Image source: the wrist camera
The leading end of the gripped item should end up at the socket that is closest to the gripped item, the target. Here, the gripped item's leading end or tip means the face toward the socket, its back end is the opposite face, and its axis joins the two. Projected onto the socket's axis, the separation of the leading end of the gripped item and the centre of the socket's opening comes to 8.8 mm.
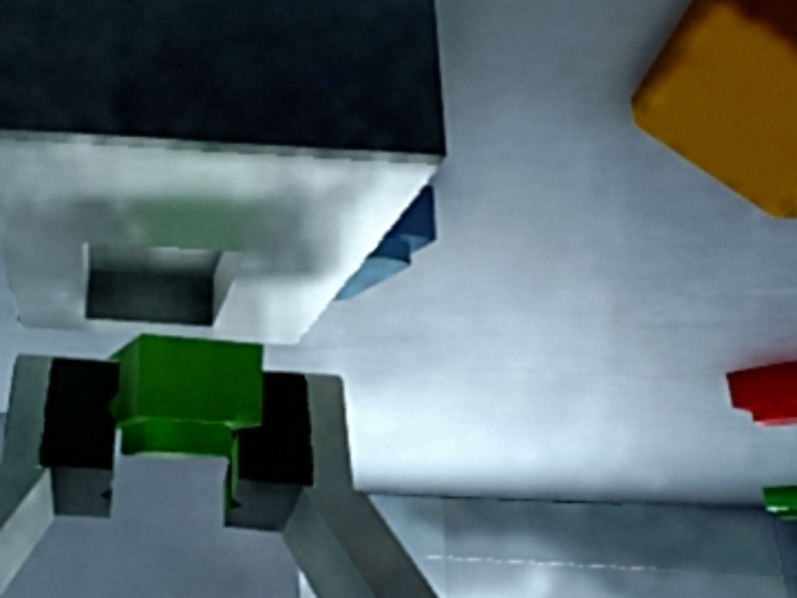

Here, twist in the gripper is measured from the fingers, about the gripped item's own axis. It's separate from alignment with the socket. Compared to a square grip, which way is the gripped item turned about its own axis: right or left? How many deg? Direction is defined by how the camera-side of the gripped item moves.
10° right
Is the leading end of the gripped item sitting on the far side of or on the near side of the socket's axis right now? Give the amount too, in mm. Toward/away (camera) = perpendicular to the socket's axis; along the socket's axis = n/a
1.5 mm to the far side
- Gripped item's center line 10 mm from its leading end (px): (172, 425)
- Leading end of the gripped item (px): (175, 353)
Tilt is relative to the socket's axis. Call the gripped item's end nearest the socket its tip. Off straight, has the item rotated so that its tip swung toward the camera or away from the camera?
Toward the camera
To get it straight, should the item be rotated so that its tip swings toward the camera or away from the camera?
Away from the camera
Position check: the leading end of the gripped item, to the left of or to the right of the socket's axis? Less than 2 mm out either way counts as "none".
Right
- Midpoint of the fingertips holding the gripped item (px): (174, 374)
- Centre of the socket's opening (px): (155, 289)
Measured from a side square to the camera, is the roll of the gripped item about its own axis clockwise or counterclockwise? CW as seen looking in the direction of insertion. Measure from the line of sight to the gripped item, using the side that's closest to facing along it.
Clockwise
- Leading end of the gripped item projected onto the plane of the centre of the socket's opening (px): (177, 293)
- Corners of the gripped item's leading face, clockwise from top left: (101, 361), (141, 332), (265, 343), (201, 369)
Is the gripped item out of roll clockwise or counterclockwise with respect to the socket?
Clockwise
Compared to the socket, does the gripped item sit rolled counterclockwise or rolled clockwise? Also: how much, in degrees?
9° clockwise
